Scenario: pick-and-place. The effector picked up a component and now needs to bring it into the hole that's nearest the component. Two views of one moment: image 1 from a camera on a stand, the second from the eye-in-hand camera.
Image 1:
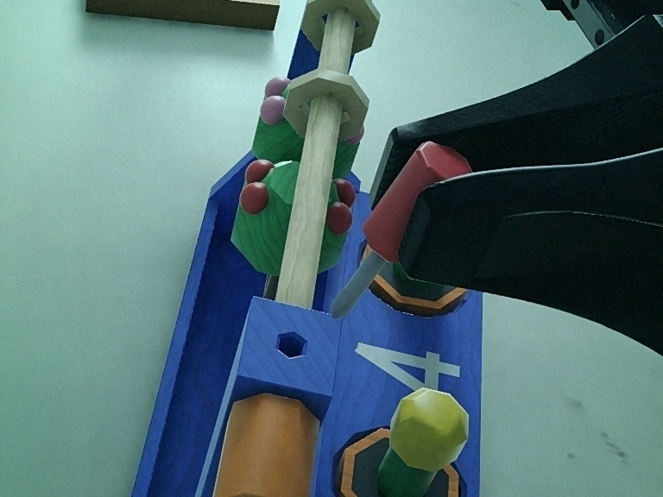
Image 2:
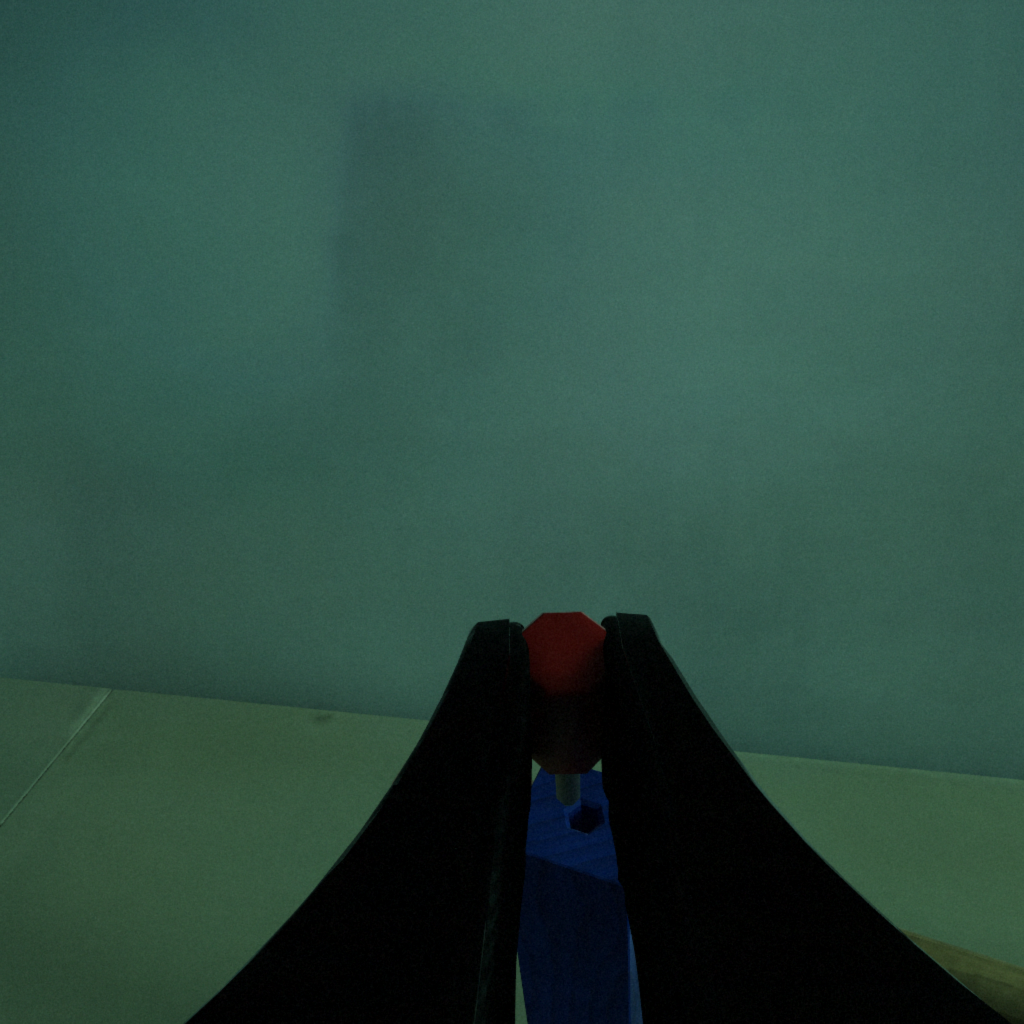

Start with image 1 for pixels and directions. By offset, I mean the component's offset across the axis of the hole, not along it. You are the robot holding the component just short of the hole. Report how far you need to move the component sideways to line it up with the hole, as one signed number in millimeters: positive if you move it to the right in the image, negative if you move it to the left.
-7 mm
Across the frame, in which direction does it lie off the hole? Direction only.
right
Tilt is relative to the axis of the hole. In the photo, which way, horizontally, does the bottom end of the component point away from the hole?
Left
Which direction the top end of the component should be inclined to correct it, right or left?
It should be inclined to the left.
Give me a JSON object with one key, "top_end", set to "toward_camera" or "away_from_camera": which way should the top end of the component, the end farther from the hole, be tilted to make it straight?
{"top_end": "toward_camera"}
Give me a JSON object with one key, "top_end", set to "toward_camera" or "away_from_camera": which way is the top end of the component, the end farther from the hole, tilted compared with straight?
{"top_end": "away_from_camera"}
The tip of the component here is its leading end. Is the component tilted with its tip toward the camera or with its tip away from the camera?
It's tilted 9° with its tip toward the camera.
